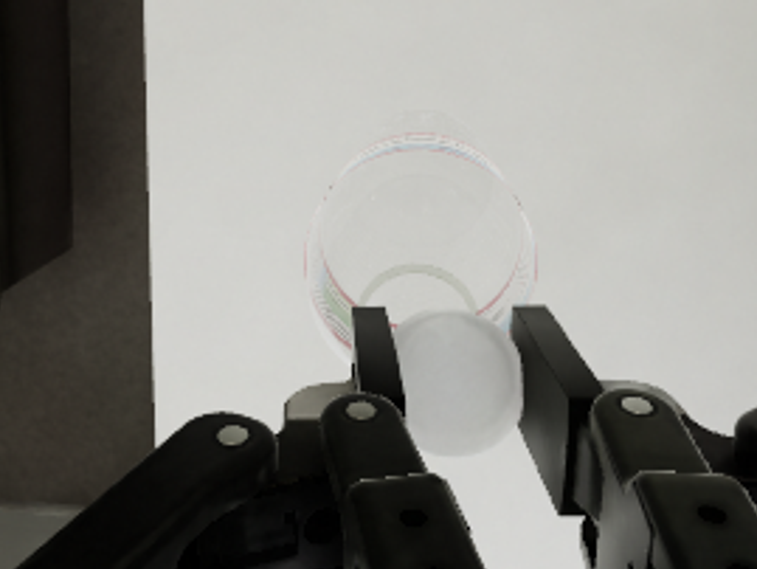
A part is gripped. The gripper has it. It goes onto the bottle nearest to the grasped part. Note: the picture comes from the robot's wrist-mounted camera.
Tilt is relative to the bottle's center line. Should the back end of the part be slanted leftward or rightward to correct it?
It should be slanted leftward.

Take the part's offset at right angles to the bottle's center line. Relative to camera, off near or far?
Far

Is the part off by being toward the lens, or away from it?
Away from the lens, 5.0 mm.

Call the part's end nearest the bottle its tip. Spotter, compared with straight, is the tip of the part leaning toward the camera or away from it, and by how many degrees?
Away from the camera, 18°

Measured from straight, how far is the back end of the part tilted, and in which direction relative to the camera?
18°, toward the camera

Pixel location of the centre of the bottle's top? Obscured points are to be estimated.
(416, 342)

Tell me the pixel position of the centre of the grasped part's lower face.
(445, 378)

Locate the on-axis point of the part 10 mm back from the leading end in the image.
(454, 384)

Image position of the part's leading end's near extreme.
(441, 306)

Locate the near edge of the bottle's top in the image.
(415, 291)

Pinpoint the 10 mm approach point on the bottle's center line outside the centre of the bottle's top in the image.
(415, 361)

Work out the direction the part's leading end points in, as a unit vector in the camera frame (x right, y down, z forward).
[-0.01, 0.13, 0.99]

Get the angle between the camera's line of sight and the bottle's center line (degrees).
22

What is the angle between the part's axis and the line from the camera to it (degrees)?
11

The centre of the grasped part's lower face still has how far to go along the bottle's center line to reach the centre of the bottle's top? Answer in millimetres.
6.0 mm

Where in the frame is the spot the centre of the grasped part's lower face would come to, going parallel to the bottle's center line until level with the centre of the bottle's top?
(444, 365)
